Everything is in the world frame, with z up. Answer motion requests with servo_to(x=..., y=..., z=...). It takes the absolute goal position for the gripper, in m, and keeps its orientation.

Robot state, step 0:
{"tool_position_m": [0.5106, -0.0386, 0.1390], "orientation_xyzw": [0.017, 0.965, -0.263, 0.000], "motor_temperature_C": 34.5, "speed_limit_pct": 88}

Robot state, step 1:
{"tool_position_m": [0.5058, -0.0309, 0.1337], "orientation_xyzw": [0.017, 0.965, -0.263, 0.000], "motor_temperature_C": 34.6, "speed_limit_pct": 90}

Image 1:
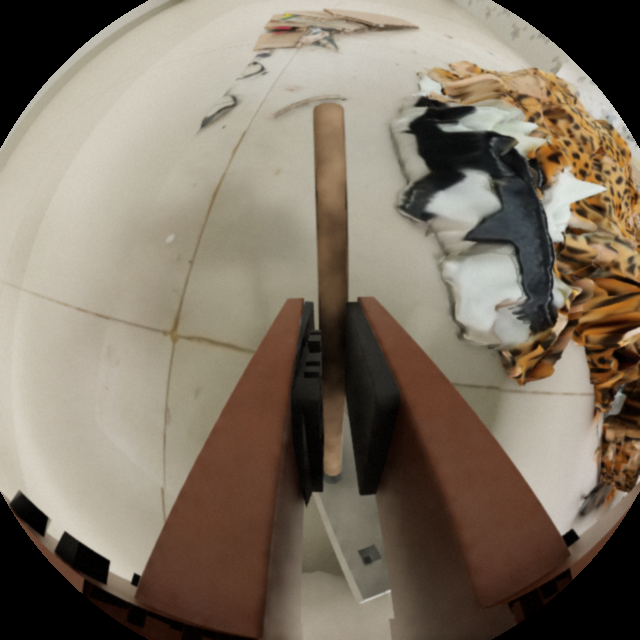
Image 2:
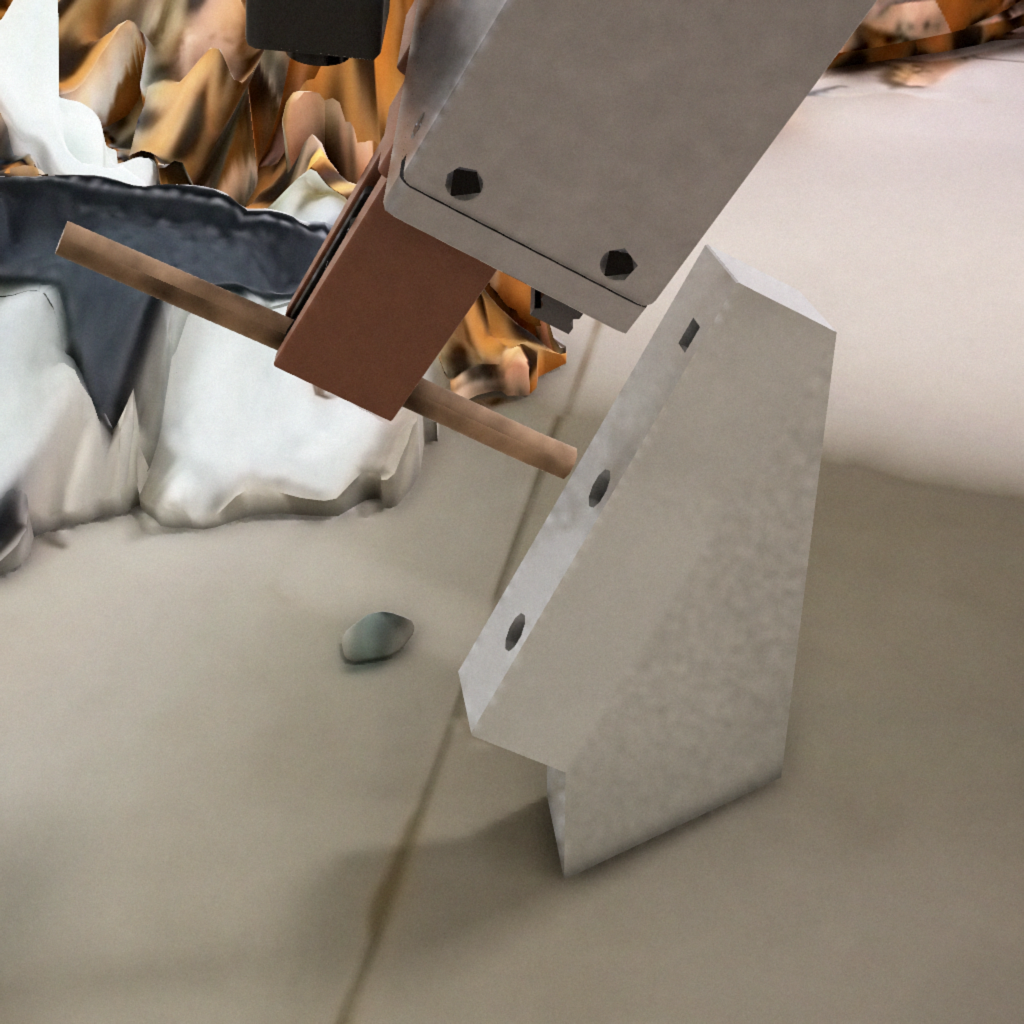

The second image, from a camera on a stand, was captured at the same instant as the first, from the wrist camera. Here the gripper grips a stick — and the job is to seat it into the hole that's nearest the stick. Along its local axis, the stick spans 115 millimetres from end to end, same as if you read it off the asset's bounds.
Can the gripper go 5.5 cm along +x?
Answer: servo_to(x=0.5608, y=-0.0309, z=0.1337)
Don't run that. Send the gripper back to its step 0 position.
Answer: servo_to(x=0.5106, y=-0.0386, z=0.1390)
